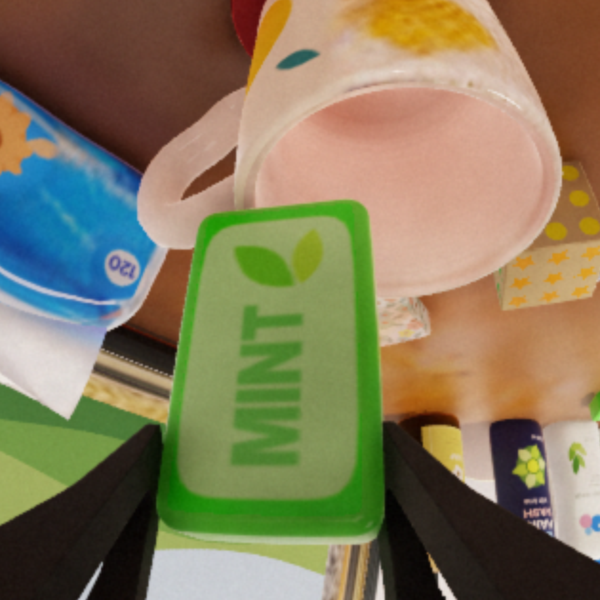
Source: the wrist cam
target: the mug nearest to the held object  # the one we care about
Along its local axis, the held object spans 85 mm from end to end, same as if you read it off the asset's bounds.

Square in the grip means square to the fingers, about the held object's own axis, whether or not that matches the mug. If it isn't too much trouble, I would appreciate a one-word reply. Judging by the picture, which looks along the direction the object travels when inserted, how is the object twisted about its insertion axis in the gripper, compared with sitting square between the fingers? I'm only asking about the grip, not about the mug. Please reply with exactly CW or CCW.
CCW

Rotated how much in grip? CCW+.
+14°

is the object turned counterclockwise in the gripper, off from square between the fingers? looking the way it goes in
yes

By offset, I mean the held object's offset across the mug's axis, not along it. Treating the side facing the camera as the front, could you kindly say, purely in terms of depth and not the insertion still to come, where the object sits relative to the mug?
Behind it

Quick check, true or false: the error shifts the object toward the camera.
False

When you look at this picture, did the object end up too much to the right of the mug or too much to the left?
left

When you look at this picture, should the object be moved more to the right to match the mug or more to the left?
right

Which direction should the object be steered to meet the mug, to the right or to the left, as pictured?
It should be steered to the right.
